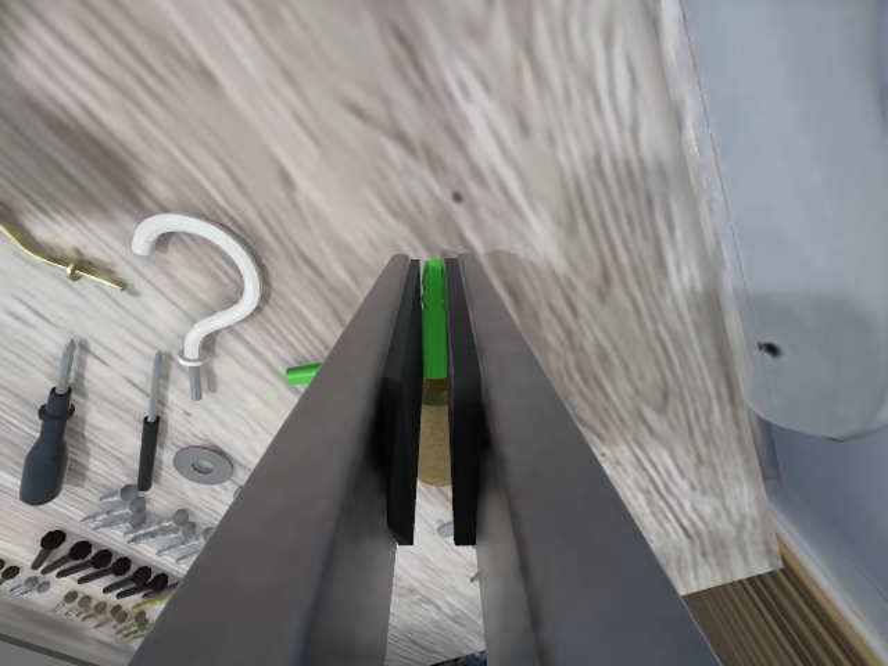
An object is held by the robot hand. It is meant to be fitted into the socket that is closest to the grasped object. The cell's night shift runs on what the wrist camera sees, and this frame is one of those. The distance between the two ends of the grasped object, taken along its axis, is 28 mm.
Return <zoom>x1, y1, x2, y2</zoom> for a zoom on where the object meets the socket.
<zoom>310, 240, 510, 440</zoom>
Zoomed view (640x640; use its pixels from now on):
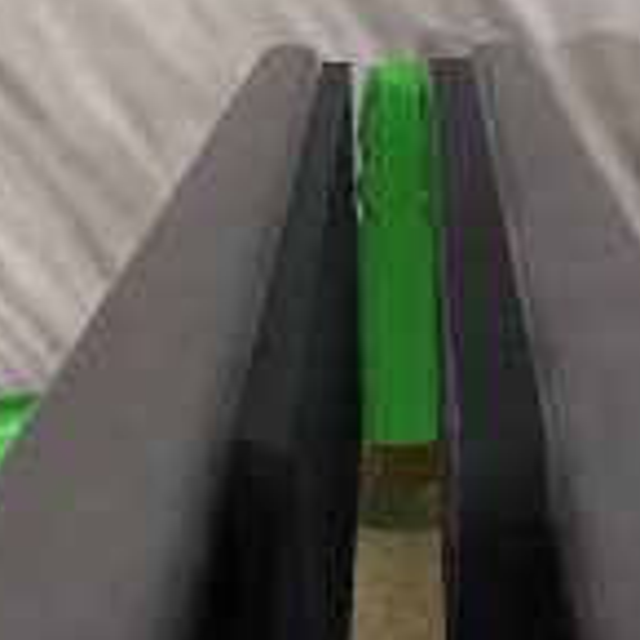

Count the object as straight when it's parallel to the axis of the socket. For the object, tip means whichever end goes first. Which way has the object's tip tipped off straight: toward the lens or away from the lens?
Toward the lens, by 22.7°.

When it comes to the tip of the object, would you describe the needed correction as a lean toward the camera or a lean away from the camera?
Away

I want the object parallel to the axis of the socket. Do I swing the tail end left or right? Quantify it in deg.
0.6° left

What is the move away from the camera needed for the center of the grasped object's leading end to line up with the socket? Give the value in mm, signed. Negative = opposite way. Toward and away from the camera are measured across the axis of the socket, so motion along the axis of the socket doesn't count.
4

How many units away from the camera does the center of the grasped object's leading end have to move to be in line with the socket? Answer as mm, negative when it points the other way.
4
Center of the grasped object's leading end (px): [404, 433]
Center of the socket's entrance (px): [407, 458]
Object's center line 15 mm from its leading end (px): [399, 240]
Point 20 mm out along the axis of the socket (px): [400, 248]
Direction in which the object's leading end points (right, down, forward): [0.02, 0.99, 0.16]
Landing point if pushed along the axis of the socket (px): [406, 492]
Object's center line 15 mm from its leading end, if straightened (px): [397, 265]
